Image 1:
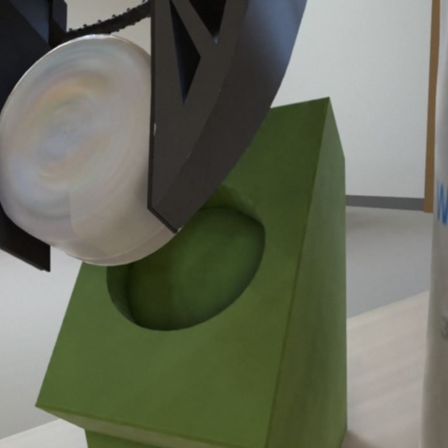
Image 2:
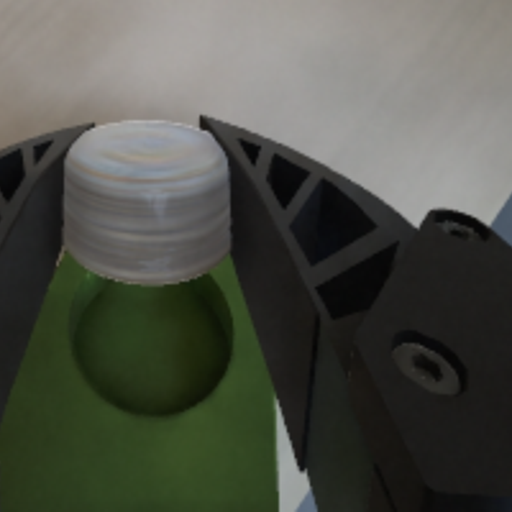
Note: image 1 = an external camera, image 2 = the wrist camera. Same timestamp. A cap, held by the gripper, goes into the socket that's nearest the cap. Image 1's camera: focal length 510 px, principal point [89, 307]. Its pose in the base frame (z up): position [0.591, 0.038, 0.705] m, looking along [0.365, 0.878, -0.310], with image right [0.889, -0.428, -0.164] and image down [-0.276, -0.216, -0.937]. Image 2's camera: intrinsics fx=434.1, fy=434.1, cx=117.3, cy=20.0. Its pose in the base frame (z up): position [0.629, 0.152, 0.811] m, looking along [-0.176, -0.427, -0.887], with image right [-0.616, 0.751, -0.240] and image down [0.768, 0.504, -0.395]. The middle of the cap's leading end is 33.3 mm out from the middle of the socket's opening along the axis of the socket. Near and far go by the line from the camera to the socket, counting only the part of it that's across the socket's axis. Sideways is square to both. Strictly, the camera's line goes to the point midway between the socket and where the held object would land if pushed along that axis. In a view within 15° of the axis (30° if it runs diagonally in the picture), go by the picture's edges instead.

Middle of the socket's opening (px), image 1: [179, 253]
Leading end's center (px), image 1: [119, 173]
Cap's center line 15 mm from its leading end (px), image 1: [82, 145]
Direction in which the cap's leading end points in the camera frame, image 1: [0.53, 0.14, 0.84]
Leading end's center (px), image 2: [146, 227]
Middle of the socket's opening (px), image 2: [149, 316]
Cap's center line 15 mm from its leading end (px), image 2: [146, 167]
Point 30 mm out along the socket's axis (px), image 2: [148, 235]
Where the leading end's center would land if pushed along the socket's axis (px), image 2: [148, 319]
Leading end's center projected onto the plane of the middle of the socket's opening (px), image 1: [180, 251]
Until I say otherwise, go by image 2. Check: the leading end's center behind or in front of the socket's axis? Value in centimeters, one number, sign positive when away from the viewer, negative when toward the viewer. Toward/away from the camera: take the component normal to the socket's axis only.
-0.06
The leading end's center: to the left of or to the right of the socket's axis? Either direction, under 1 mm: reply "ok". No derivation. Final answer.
ok
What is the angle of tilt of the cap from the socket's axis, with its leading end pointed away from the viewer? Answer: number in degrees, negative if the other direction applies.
-17.3
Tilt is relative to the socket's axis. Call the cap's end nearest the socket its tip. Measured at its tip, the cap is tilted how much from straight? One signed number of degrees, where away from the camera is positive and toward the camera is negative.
-17.3°
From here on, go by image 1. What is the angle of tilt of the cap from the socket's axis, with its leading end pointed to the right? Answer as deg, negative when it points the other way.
8.9
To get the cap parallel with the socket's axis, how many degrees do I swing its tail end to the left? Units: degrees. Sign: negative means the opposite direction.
-8.9
